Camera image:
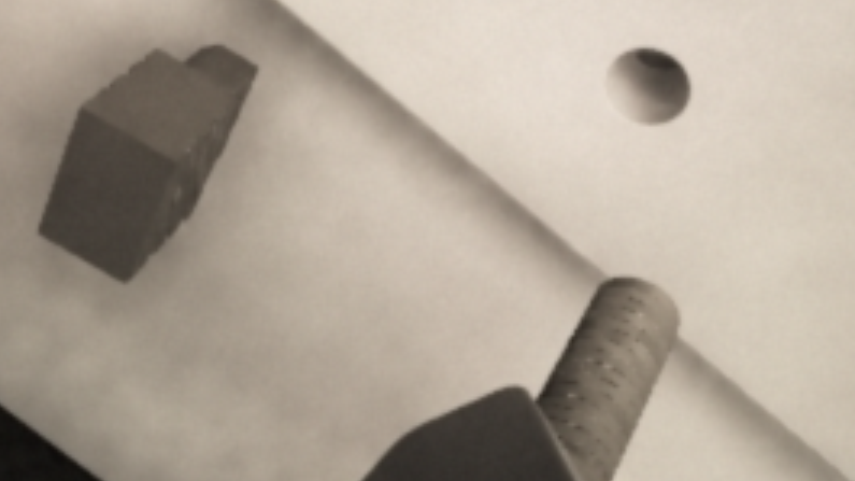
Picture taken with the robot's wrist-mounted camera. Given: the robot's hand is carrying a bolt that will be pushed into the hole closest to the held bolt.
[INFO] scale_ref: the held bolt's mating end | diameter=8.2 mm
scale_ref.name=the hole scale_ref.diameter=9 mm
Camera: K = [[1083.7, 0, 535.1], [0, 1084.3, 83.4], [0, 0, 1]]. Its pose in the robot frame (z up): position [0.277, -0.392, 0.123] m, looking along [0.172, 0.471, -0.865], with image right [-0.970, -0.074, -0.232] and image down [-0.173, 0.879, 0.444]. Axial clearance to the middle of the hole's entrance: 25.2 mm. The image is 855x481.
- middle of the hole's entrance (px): (646, 88)
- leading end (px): (637, 310)
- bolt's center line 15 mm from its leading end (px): (573, 438)
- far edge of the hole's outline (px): (637, 123)
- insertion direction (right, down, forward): [0.23, -0.44, 0.87]
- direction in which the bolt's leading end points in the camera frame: [0.41, -0.52, 0.75]
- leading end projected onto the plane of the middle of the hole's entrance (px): (672, 167)
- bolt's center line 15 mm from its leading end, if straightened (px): (608, 430)
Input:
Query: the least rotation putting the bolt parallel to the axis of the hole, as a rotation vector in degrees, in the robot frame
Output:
[8, -10, 0]
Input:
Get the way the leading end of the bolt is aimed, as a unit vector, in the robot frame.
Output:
[-0.18, -0.14, -0.97]
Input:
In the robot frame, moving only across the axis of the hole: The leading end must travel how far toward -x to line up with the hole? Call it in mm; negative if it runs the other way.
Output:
-4.0
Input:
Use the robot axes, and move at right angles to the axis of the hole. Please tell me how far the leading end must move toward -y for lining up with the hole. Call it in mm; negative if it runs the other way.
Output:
9.3
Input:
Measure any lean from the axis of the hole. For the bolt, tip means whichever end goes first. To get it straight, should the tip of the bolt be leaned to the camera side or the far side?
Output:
Lean it 9.2° to the far side.
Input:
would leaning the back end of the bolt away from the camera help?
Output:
no
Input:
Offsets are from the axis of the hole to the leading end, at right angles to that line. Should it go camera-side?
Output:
Yes.
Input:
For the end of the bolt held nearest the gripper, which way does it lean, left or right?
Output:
left
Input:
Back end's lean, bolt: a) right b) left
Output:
b
